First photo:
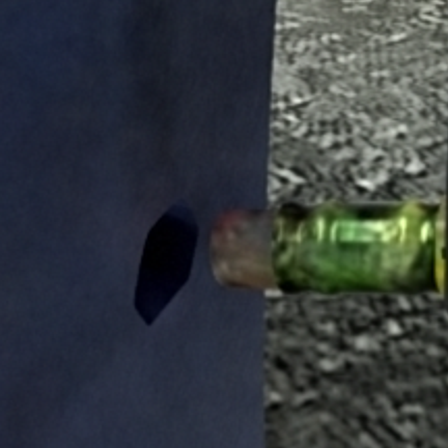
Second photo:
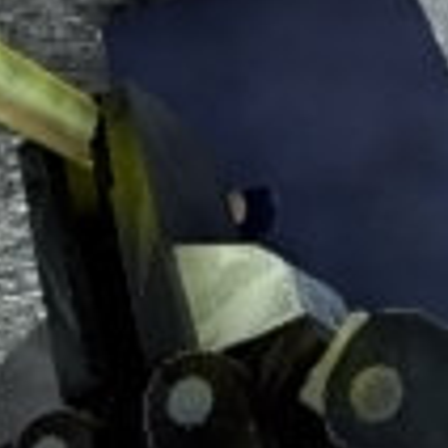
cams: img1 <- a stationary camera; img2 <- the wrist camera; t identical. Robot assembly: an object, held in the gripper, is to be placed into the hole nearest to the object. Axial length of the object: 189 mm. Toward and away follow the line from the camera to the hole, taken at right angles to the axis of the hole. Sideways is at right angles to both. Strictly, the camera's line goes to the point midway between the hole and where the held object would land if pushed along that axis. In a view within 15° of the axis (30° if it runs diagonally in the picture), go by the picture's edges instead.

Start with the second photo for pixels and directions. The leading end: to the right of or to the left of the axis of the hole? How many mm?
left, 2.1 mm
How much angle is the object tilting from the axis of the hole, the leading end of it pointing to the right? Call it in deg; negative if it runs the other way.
+13
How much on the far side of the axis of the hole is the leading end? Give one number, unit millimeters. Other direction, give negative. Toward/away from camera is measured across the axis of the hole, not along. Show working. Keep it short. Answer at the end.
The second photo: leading end at (228, 211), hole at (246, 212)
The first photo: leading end at (221, 249), hole at (167, 264)
Let g be the gap along the axis, d the offset away from the second photo's camera, and s the offset to the right in the second photo
s ≈ -2.1 mm
In the second photo it looks 1.6 mm out along the axis: 0.62 g + 0.79 d + 0.01 s = 1.6
In the first photo it looks 3.8 mm out along the axis: 0.91 g + 0.36 d - 0.21 s = 3.8
Solving: g = 4.2 mm, d = -1.2 mm
Answer: -1.2
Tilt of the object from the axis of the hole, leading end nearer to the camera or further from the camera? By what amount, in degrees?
further, 9°
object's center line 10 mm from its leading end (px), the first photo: (342, 248)
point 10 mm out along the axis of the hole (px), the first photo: (278, 299)
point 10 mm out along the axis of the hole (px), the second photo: (222, 178)
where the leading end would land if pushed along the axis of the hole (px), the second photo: (238, 225)
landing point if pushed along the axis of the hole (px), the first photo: (176, 235)
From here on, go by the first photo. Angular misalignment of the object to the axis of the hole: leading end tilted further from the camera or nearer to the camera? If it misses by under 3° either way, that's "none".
none
